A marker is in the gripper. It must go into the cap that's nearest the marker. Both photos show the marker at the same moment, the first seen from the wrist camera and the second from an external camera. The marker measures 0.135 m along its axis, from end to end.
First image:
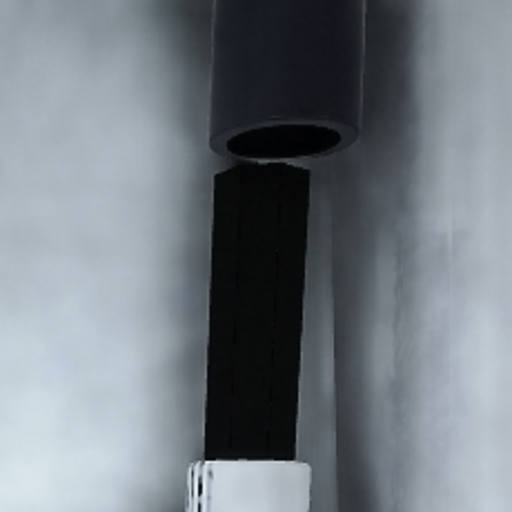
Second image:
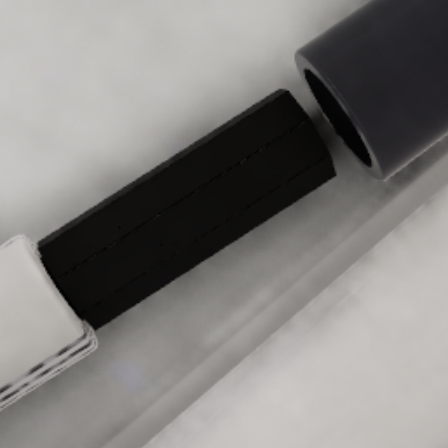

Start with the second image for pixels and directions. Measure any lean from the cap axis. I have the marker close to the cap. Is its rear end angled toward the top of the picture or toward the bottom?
Top

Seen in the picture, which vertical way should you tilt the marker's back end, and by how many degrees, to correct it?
Down, 3°

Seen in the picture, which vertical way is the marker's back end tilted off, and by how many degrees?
Up, 3°

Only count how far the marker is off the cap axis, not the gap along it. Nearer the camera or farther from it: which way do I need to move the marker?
Nearer the camera.

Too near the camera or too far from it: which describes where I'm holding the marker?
Too far from it.

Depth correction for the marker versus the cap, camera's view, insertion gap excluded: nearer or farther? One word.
nearer

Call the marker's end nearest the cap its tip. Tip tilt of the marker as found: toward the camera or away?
As found, the tip is tilted 3° away from the camera.

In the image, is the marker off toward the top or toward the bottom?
Top

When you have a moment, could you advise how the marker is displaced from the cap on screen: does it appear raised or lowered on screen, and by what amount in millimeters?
Raised, 0.8 mm
